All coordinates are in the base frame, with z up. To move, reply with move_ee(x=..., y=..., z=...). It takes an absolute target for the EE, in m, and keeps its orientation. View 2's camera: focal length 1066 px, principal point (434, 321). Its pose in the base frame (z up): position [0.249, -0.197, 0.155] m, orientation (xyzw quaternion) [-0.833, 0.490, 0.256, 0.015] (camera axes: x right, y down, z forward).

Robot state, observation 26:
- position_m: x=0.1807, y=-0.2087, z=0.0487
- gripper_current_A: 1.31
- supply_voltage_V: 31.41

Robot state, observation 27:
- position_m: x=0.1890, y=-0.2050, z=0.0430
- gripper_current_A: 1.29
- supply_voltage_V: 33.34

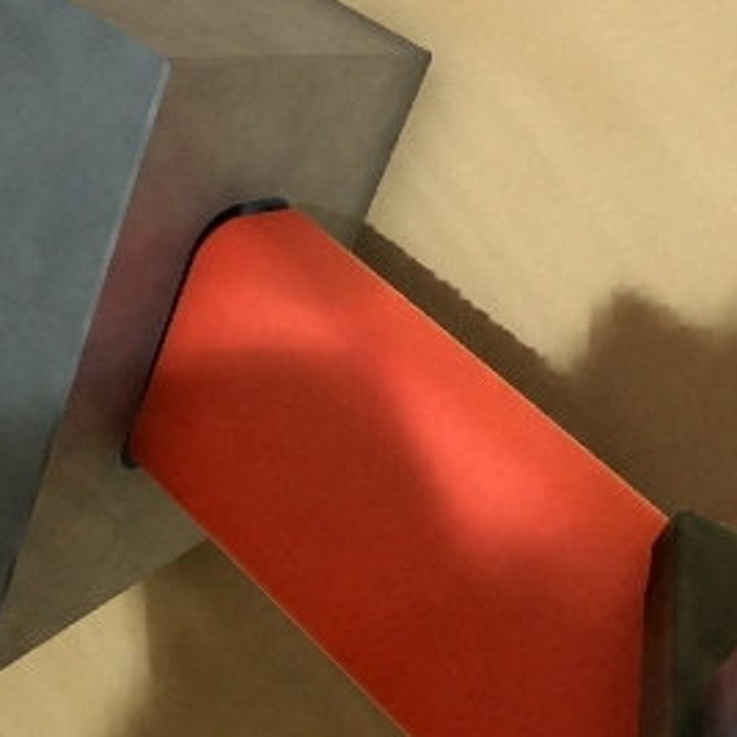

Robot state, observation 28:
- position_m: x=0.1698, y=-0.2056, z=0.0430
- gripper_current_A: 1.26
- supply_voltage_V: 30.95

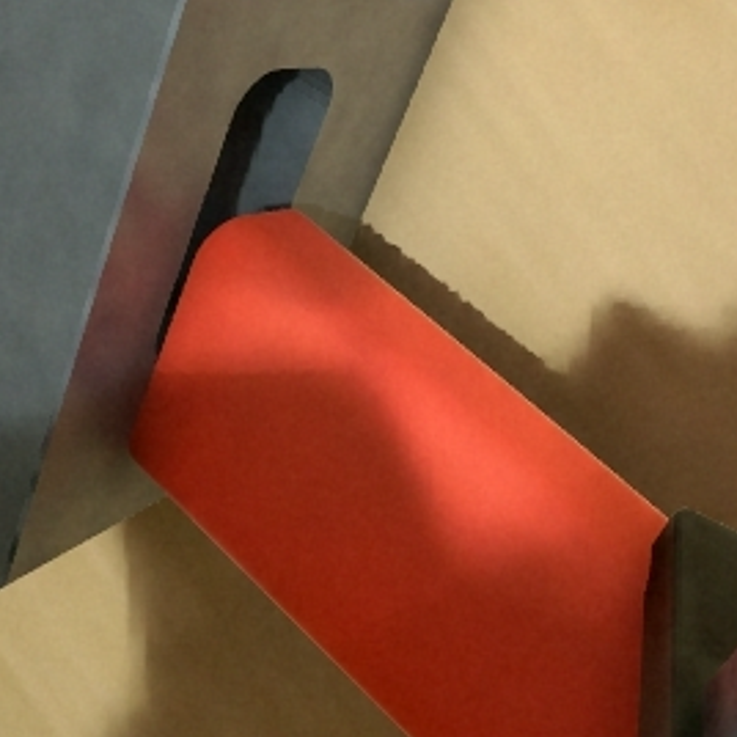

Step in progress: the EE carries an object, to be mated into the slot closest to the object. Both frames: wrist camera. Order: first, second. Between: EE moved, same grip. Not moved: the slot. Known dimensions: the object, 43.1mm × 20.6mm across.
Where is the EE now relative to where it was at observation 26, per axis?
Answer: x=-0.0109, y=0.0031, z=-0.0057
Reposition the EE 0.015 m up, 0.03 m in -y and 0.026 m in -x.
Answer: move_ee(x=0.1438, y=-0.2356, z=0.0580)
